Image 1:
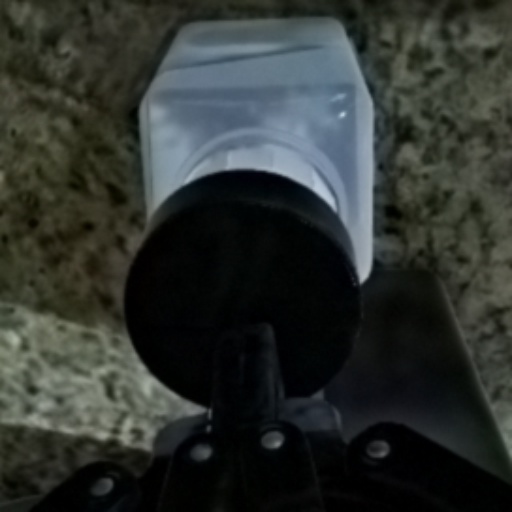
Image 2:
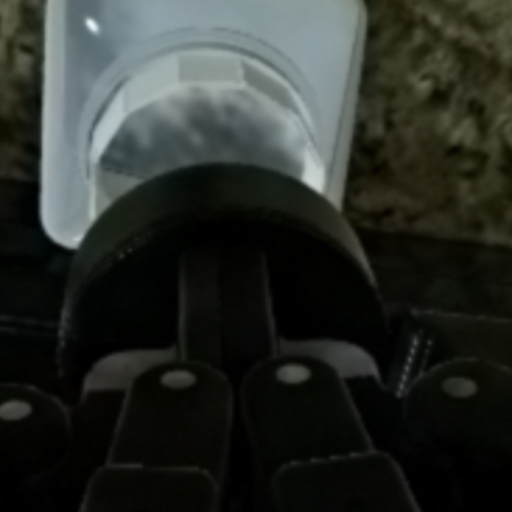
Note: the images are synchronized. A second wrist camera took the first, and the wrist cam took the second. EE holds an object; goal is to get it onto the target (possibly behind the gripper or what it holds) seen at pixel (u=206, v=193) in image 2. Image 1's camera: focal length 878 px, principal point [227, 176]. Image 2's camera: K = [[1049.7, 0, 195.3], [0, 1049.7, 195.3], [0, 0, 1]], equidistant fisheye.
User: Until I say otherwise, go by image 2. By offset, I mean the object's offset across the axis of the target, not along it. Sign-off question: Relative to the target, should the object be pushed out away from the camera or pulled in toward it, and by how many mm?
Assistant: In toward the camera, 7 mm
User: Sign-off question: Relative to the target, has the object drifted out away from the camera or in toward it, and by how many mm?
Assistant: Out away from the camera, 7 mm
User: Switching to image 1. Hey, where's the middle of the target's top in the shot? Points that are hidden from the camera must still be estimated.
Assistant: [255, 246]
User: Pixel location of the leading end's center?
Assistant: [245, 271]
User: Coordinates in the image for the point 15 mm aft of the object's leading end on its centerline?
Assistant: [242, 300]
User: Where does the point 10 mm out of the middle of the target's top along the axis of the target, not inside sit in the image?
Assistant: [254, 261]
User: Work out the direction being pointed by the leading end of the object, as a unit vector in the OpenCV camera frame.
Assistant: [0.07, -0.34, 0.94]
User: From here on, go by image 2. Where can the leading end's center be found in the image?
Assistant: [218, 301]
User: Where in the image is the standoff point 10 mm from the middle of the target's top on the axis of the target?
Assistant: [208, 214]
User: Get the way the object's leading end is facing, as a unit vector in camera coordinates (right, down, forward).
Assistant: [-0.05, -0.42, 0.91]
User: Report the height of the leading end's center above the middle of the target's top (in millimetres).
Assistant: 31 mm
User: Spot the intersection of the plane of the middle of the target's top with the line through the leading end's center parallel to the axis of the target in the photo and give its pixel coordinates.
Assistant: [210, 225]
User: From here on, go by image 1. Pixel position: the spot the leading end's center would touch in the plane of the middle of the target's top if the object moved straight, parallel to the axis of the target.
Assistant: [249, 222]
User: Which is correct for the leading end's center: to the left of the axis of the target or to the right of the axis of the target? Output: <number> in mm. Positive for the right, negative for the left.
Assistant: -2
